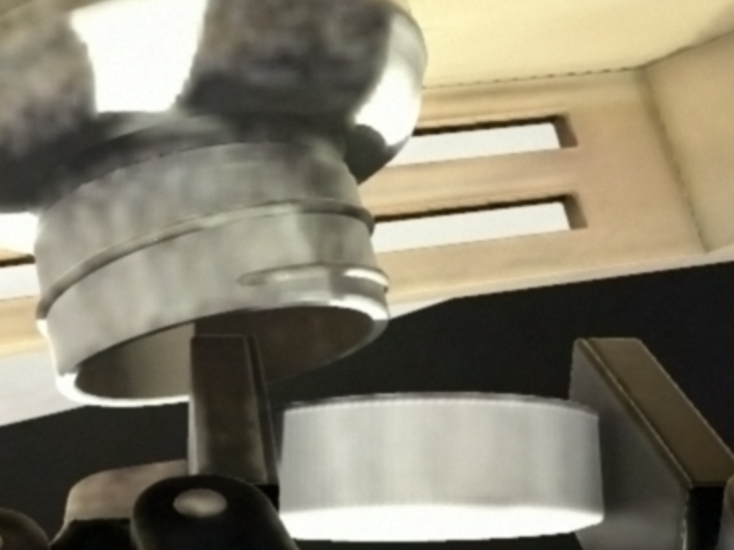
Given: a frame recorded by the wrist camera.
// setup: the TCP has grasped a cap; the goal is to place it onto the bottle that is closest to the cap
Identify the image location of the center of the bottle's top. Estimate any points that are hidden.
(225, 357)
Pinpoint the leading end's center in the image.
(415, 421)
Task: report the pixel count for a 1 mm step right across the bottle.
9.7
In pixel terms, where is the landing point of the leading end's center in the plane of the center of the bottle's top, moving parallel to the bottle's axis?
(398, 353)
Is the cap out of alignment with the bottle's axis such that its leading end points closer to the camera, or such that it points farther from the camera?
Closer
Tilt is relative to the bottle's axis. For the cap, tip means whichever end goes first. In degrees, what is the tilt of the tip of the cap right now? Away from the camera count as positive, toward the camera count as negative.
-2°
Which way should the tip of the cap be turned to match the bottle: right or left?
Left
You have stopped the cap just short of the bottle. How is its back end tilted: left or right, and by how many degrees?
Left, 12°
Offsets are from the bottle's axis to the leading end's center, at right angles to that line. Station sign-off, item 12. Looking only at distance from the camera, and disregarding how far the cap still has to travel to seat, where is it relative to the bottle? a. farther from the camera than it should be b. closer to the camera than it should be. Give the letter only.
a
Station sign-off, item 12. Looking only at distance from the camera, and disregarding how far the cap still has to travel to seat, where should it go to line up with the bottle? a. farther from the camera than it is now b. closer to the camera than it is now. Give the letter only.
b
